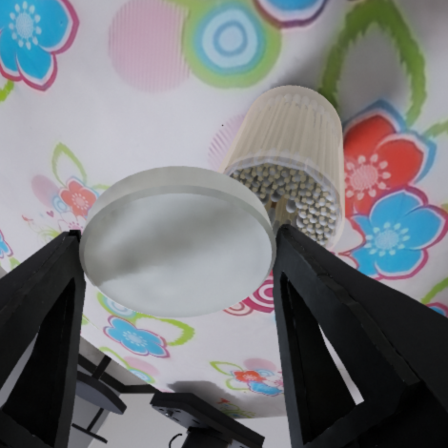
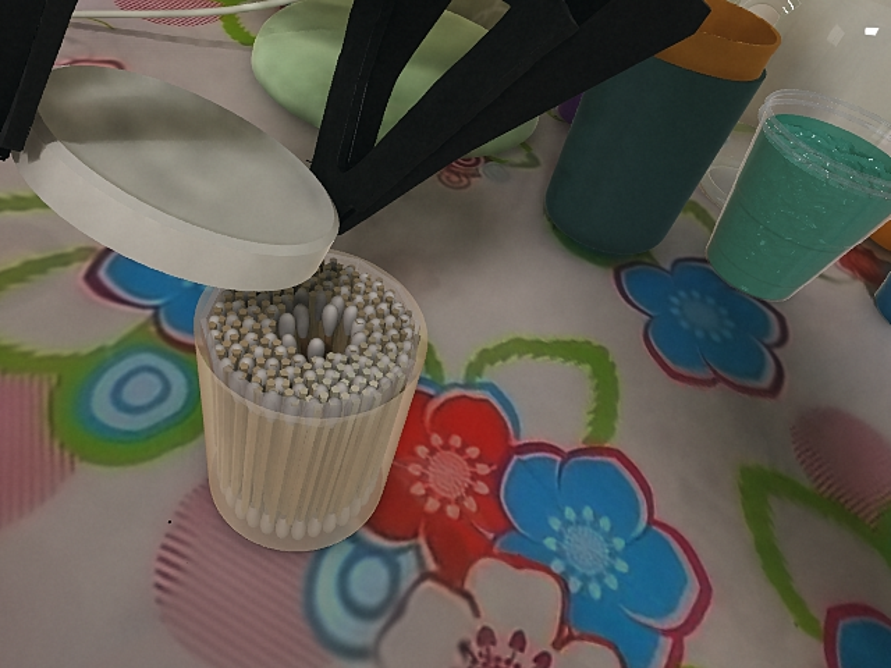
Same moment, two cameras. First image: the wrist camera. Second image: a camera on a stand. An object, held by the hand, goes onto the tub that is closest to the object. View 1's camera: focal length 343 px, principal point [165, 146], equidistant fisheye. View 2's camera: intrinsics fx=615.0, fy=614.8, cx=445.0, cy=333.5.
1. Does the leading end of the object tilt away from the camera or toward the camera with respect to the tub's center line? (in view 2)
Toward
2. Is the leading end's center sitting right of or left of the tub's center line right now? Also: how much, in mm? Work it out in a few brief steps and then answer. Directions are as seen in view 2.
Leading end at [186, 193], tub at [315, 320]
Gap along the axis ≈ 32.0 mm
Pushed straight on, it lands at [197, 311]
Its miss has a component of 118.3 px left
Scale that way ≈ 4.55 px/mm
Offset = 118.3 / 4.55 = 26.0 mm
Answer: Left, 26.0 mm
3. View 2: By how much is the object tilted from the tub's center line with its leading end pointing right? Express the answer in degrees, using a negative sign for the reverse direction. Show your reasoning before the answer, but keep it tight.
Leading end at [186, 193]
10 mm back along its center line: [205, 148]
If it were straight, that would be at [182, 146]
The difference has a component of 22.7 px right
At about 6.07 px/mm, that's 22.7 / 6.07 = 3.7 mm
Its rear end leans asin(3.7 / 10) = 22° that way, so its leading end points left
Answer: -22
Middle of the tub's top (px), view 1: [272, 219]
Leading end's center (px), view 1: [178, 244]
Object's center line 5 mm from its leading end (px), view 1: [178, 256]
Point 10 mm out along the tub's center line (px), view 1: [267, 237]
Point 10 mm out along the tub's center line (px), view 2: [318, 289]
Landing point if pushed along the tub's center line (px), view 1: [211, 184]
